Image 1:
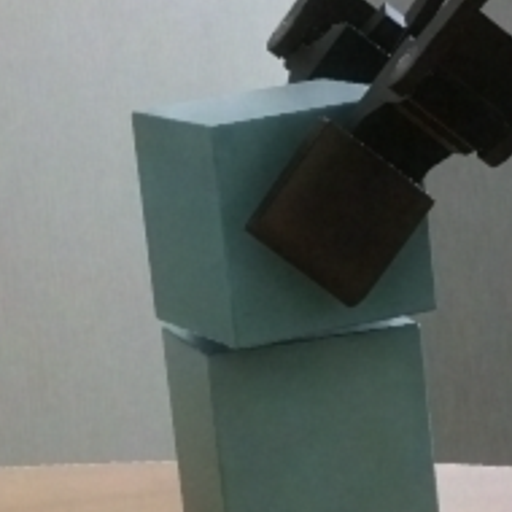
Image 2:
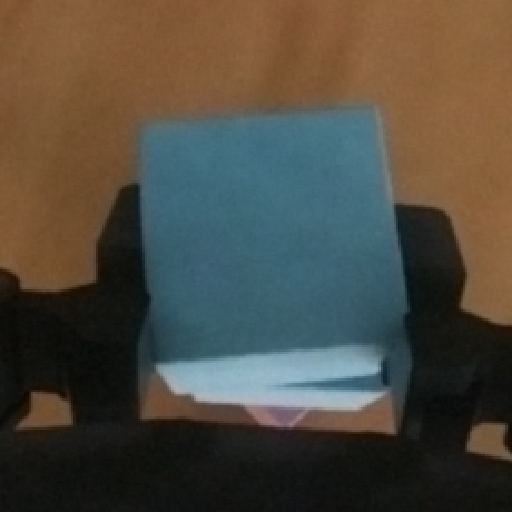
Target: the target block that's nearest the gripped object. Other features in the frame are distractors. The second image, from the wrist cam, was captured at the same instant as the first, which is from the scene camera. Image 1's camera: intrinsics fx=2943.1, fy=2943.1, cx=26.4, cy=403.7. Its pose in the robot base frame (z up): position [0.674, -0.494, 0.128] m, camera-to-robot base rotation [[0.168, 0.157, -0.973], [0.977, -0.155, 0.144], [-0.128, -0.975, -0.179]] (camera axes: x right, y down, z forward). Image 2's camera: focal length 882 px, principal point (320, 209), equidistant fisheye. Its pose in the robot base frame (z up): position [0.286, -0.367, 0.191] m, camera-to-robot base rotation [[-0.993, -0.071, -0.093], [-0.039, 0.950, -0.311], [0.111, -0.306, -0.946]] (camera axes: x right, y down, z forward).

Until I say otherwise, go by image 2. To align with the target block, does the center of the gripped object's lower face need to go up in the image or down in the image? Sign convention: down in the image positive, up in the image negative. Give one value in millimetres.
0.1

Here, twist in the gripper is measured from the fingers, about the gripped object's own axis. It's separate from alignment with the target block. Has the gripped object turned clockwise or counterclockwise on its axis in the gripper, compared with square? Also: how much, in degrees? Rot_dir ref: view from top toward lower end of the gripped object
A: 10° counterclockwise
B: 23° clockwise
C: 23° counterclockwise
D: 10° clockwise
A

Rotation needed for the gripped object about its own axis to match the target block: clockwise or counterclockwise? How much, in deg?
Clockwise, 9°

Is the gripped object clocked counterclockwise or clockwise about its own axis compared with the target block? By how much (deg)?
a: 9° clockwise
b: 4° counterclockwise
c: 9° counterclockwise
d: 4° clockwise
c

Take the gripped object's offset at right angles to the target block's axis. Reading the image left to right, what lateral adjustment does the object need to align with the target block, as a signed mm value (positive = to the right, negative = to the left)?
+4.3 mm

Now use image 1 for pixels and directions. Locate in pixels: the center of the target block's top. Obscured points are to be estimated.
(286, 323)

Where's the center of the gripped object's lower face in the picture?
(293, 315)

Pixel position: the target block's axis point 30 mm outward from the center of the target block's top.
(262, 111)

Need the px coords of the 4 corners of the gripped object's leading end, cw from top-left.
(154, 320), (345, 283), (439, 310), (236, 350)

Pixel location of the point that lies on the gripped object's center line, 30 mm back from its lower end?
(269, 101)

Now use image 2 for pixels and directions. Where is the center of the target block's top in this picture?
(293, 290)

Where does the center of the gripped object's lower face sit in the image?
(265, 286)

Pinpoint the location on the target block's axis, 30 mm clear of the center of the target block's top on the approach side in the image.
(313, 235)

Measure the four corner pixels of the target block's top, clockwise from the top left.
(201, 189), (392, 203), (388, 394), (186, 382)

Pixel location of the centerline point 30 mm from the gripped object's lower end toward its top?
(270, 228)

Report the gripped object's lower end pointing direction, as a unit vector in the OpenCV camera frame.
[-0.08, 0.31, 0.95]

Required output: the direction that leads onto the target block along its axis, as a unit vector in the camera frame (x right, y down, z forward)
[-0.11, 0.31, 0.95]

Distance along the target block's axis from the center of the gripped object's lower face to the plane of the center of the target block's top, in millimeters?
1.7 mm

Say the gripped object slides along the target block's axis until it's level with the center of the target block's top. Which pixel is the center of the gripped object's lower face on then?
(264, 289)

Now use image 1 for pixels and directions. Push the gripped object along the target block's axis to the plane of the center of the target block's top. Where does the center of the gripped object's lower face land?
(295, 327)
